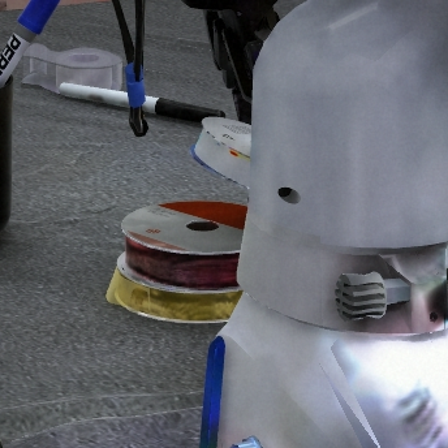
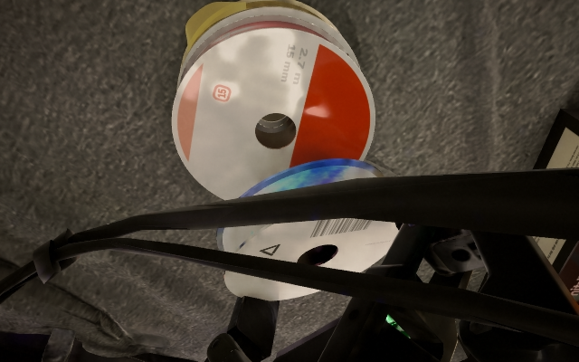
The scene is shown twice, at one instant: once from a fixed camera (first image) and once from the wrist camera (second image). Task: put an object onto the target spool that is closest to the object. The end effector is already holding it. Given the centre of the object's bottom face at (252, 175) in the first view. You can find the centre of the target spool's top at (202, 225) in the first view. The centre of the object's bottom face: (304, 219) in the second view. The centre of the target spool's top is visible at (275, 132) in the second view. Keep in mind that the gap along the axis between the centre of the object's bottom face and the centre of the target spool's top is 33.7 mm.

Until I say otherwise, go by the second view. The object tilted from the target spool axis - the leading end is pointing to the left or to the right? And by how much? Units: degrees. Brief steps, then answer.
Leading end at (304, 219)
10 mm back along its center line: (311, 237)
If it were straight, that would be at (307, 234)
The difference has a component of 3.8 px to the right
At about 2.24 px/mm, that's 3.8 / 2.24 = 1.7 mm
Its tail end leans asin(1.7 / 10) = 10° that way, so its leading end points to the left
=> left, 10°
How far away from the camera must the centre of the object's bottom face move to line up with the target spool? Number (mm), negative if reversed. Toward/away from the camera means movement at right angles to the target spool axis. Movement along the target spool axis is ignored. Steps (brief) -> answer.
The second view: leading end at (304, 219), target spool at (275, 132)
The first view: leading end at (252, 175), target spool at (202, 225)
Let g be the gap along the axis, d the offset away from the second view's camera, and s the offset to the right in the second view
s ≈ 6.6 mm
In the second view it looks 41.4 mm out along the axis: 0.48 g + 0.88 d - 0.03 s = 41.4
In the first view it looks 30.8 mm out along the axis: 0.95 g - 0.11 d + 0.3 s = 30.8
Solving: g = 33.7 mm, d = 28.9 mm
=> -28.9
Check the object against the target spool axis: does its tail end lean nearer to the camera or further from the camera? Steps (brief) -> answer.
If it were straight, the object would be seen about 41° from end-on
It's seen about 60° from end-on
Its tail end leans 60 - 41 = 19° further from the camera, so its leading end points nearer to the camera
=> further
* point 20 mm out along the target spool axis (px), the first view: (203, 194)
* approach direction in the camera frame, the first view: [-0.01, 0.94, 0.35]
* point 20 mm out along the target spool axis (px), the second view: (278, 153)
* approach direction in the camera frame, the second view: [-0.10, -0.57, 0.82]
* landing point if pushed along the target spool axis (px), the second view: (296, 178)
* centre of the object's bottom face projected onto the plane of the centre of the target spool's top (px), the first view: (251, 228)
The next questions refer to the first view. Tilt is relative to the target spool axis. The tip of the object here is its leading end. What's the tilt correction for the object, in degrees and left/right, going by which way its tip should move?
21° right
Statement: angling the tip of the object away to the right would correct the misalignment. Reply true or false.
true
